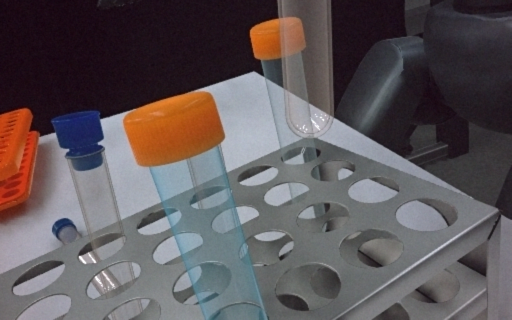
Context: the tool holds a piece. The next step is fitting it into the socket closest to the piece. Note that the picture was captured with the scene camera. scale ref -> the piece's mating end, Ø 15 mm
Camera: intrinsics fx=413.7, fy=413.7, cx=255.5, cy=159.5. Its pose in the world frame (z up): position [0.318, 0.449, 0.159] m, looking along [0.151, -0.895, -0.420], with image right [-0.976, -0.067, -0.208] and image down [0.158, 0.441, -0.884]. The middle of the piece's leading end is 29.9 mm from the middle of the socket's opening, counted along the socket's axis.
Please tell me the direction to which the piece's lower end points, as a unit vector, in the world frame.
[0.11, 0.10, -0.99]

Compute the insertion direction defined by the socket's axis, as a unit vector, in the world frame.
[0.00, 0.00, -1.00]

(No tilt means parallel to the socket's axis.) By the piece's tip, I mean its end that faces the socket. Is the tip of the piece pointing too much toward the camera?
Yes

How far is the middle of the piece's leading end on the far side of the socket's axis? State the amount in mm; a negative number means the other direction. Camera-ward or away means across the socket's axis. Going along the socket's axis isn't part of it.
1

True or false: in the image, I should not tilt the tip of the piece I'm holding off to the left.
True

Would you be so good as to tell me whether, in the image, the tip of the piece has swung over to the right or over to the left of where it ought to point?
It has swung 6° over to the left.

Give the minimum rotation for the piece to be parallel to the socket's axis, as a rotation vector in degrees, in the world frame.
[-6, 6, 0]
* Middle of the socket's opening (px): (322, 216)
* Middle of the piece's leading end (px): (310, 137)
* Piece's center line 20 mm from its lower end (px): (307, 74)
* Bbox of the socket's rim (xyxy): [296, 202, 349, 232]
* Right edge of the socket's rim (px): (349, 212)
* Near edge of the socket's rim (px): (325, 232)
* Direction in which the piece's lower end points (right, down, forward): [0.09, 0.93, 0.35]
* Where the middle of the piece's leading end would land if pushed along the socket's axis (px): (323, 215)
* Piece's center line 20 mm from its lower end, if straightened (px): (300, 76)
